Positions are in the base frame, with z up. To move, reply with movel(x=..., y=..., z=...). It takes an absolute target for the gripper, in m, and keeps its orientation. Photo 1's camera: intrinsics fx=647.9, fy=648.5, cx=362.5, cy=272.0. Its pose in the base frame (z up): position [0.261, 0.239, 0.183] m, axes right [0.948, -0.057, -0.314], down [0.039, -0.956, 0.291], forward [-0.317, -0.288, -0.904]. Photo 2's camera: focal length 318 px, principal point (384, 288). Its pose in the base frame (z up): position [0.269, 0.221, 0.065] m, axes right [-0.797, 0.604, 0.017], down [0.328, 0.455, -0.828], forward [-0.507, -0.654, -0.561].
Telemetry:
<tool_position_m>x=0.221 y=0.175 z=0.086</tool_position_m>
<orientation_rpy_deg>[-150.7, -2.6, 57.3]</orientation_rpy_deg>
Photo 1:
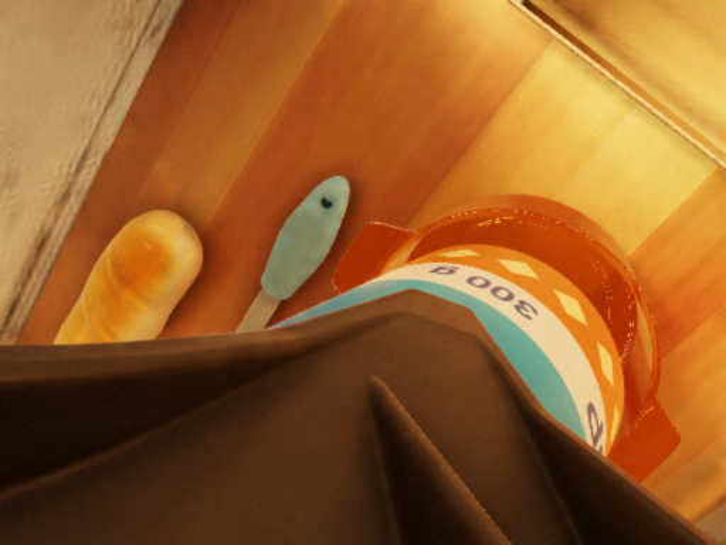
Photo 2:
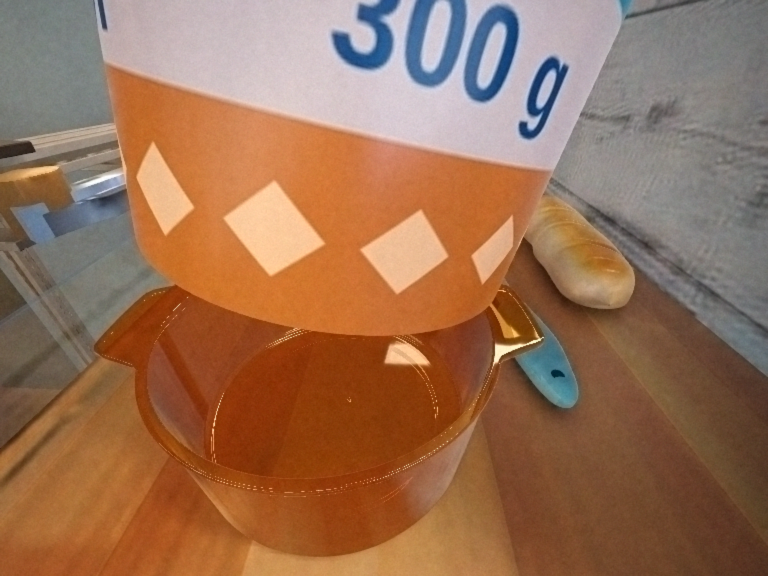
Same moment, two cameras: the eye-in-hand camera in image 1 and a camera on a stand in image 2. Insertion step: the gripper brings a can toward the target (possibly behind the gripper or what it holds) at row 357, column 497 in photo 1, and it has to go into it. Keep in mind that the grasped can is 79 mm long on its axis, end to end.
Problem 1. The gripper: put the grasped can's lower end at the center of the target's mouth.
movel(x=0.221, y=0.169, z=0.061)
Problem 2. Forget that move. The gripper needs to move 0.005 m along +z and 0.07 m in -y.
movel(x=0.221, y=0.105, z=0.091)
